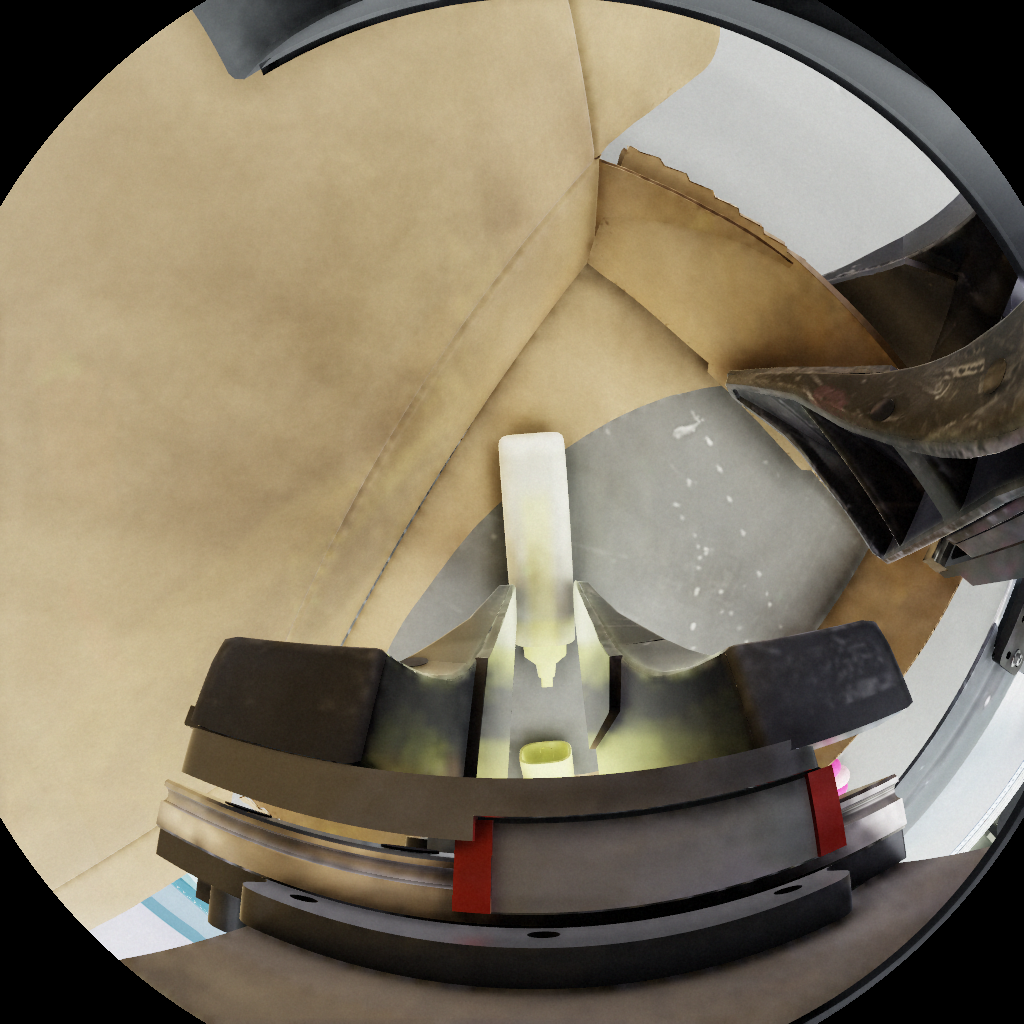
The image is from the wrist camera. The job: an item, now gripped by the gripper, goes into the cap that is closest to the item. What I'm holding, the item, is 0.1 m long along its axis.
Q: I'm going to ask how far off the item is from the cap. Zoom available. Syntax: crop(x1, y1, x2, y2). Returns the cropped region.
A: crop(470, 590, 690, 810)
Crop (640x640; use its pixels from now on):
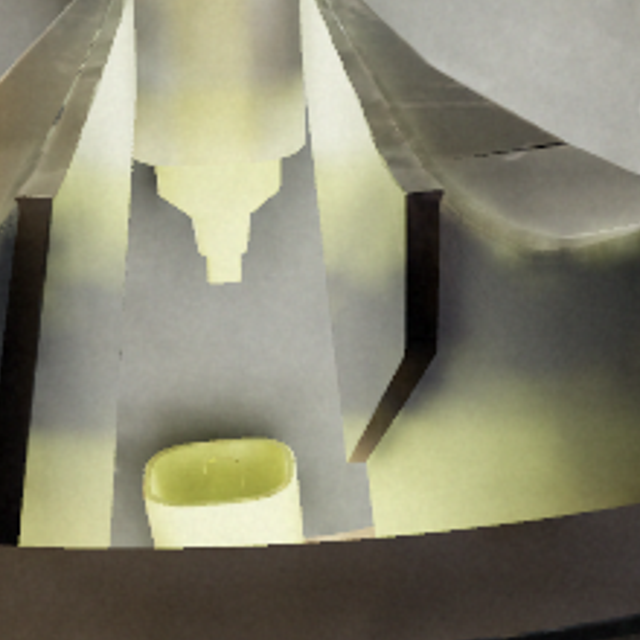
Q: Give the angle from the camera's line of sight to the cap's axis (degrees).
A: 48 degrees
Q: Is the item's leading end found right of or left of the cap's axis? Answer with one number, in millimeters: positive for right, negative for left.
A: 5.3
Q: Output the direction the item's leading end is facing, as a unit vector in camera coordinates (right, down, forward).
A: [0.08, 0.98, 0.16]
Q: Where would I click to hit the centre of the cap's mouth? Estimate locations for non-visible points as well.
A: (218, 472)
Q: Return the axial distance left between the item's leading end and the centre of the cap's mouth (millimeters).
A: 36.9 mm
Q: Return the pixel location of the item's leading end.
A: (224, 280)
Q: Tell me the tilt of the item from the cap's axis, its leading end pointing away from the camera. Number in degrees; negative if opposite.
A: 1
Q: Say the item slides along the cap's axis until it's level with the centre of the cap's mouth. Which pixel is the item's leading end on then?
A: (252, 467)
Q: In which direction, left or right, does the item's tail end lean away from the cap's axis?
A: Right
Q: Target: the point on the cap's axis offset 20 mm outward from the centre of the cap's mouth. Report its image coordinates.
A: (202, 376)
